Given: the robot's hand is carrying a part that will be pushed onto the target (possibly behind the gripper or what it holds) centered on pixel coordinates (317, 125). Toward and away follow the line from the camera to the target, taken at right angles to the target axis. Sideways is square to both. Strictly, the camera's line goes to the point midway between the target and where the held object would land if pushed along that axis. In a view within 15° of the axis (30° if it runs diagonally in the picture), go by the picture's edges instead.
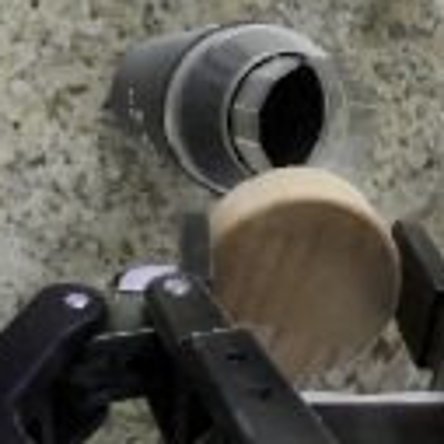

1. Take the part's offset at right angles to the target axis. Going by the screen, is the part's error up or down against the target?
The error is down on the screen.

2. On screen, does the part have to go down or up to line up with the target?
Up

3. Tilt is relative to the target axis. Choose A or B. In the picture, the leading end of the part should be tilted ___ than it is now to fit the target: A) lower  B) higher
A

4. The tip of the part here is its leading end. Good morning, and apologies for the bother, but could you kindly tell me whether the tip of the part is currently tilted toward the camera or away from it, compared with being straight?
Away

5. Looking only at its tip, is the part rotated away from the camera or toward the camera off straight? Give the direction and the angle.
Away from the camera, 9.8°

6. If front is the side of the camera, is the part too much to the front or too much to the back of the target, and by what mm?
Too much to the front, 4.9 mm.

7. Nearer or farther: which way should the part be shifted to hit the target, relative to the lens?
Farther
